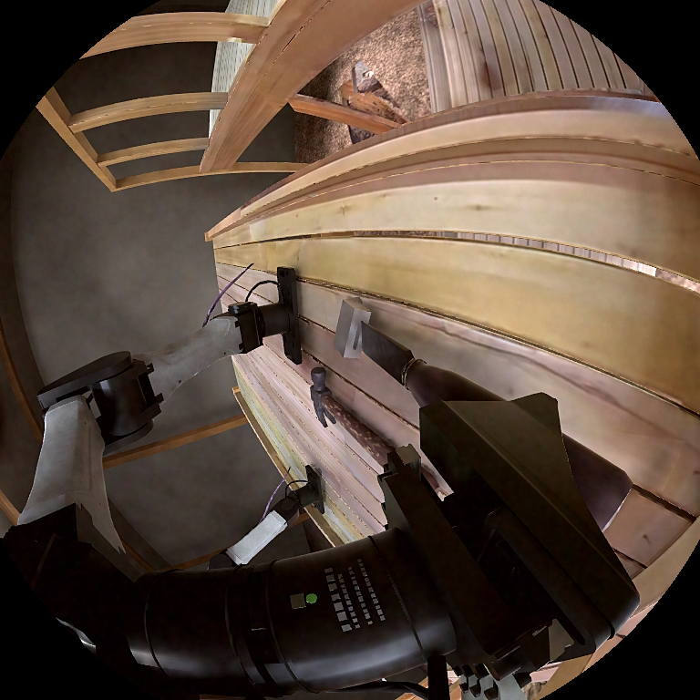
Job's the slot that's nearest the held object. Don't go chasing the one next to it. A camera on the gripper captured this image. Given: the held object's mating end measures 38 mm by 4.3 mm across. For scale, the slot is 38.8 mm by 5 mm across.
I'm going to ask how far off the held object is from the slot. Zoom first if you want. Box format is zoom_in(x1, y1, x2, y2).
zoom_in(330, 290, 440, 400)
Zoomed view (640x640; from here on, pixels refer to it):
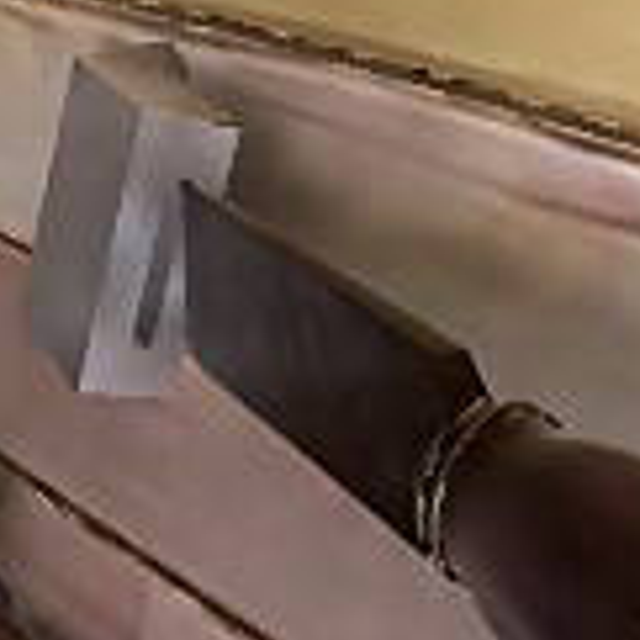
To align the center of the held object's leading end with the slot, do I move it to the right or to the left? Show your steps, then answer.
Leading end at (185, 267), slot at (160, 265)
Gap along the axis ≈ 3.4 mm
Pushed straight in, it lands at (180, 262)
Its miss has a component of 19.7 px to the right
Scale that way ≈ 4.58 px/mm
Offset = 19.7 / 4.58 = 4.3 mm
=> Left
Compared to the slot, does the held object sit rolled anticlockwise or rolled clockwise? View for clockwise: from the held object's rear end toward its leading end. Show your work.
Across its leading end, its midline runs from (182, 180) to (188, 352)
Matched to the slot, that would run from (203, 180) to (167, 353)
So it's rolled about 15° anticlockwise
=> Anticlockwise
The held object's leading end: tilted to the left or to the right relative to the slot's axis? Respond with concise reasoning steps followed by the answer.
Leading end at (185, 267)
50 mm back along its center line: (288, 341)
If it were straight, that would be at (279, 362)
The difference has a component of 8.9 px to the right
At about 5.18 px/mm, that's 8.9 / 5.18 = 1.7 mm
Its rear end leans asin(1.7 / 50) = 2° that way, so its leading end points to the left
=> Left
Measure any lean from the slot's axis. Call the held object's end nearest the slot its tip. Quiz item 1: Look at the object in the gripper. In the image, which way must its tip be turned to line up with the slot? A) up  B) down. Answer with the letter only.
A
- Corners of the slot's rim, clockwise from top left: (170, 175), (193, 178), (150, 352), (128, 350)
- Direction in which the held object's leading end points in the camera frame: [-0.33, -0.31, 0.89]
